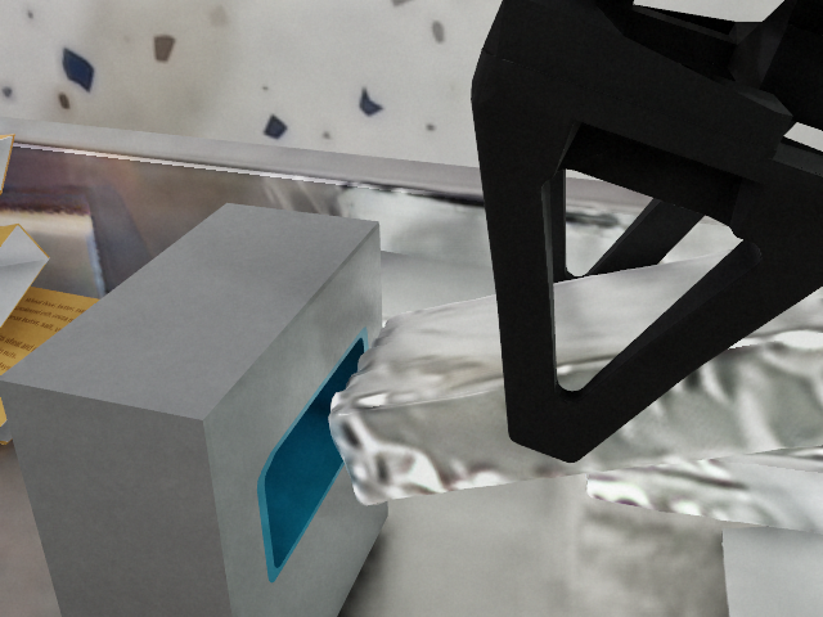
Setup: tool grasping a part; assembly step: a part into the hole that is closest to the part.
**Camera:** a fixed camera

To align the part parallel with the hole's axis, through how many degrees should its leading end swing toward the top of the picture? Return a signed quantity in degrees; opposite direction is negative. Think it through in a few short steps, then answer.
Leading end at x=368, y=402
50 mm back along its center line: x=570, y=370
If it were straight, that would be at x=573, y=439
The difference has a component of 66.6 px toward the top of the picture
At about 4.38 px/mm, that's 66.6 / 4.38 = 15.2 mm
Its tail end leans asin(15.2 / 50) = 18° that way, so its leading end points toward the bottom of the picture
=> 18
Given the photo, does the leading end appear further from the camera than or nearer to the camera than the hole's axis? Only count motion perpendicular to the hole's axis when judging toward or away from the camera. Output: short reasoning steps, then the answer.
Leading end at x=368, y=402, hole at x=322, y=443
Gap along the axis ≈ 7.3 mm
Pushed straight in, it lands at x=340, y=397
Its miss has a component of 8.7 px further from the camera
Scale that way ≈ 1.39 px/mm
Offset = 8.7 / 1.39 = 6.3 mm
=> further
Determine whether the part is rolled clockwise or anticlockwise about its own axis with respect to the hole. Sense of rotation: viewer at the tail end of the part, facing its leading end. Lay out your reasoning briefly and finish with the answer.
Across its leading end, its midline runs from x=353, y=358 to x=382, y=445
Matched to the hole, that would run from x=352, y=361 to x=383, y=442
So it's rolled about 6° clockwise
=> clockwise
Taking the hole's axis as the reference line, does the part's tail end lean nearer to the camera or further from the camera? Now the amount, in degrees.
nearer, 6°
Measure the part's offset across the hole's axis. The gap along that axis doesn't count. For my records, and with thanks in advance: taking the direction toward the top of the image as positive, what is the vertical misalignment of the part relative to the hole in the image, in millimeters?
+11.6 mm
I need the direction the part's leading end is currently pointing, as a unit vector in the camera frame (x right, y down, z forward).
[-0.93, 0.18, 0.31]
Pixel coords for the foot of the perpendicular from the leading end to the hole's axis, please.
x=351, y=449
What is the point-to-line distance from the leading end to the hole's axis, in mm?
13.2 mm
